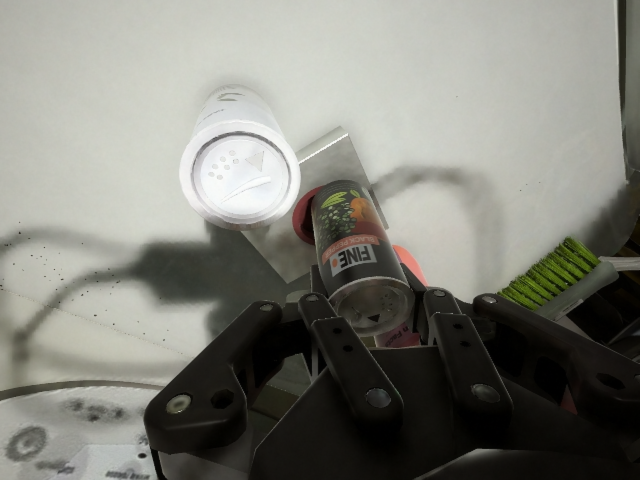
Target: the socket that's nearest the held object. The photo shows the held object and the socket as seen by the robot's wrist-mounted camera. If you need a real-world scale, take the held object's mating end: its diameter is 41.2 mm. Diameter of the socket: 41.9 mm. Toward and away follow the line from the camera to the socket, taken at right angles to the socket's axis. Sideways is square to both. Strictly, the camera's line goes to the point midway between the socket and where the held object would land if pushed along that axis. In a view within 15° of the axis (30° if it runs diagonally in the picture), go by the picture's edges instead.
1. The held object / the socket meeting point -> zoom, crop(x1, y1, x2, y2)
crop(260, 130, 500, 370)
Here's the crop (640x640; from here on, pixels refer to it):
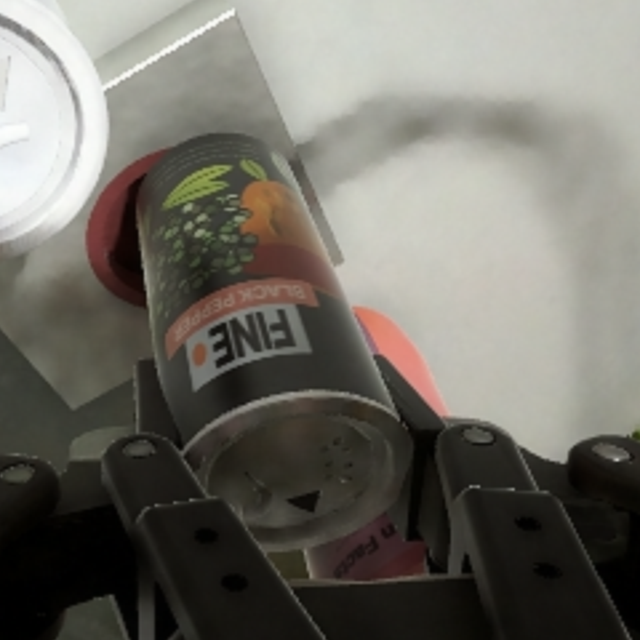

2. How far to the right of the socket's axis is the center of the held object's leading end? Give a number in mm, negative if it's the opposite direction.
11.7

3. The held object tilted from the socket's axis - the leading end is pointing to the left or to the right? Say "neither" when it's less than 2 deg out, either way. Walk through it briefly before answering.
Leading end at (216, 204)
50 mm back along its center line: (252, 336)
If it were straight, that would be at (284, 322)
The difference has a component of 34.9 px to the left
At about 4.88 px/mm, that's 34.9 / 4.88 = 7.2 mm
Its tail end leans asin(7.2 / 50) = 8° that way, so its leading end points to the right
=> right

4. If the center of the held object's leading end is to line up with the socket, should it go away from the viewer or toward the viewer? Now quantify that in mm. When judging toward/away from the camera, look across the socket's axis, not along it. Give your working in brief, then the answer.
Leading end at (216, 204), socket at (180, 233)
Gap along the axis ≈ 4.6 mm
Pushed straight in, it lands at (211, 196)
Its miss has a component of 18.4 px toward the viewer
Scale that way ≈ 3.17 px/mm
Offset = 18.4 / 3.17 = 5.8 mm
=> 5.8 mm away

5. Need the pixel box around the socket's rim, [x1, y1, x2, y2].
[102, 161, 255, 297]

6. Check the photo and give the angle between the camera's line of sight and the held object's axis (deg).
34

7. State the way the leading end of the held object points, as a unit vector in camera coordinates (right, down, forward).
[-0.09, -0.63, 0.77]

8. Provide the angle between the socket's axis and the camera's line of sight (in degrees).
35

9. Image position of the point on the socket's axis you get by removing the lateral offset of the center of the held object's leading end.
(184, 242)
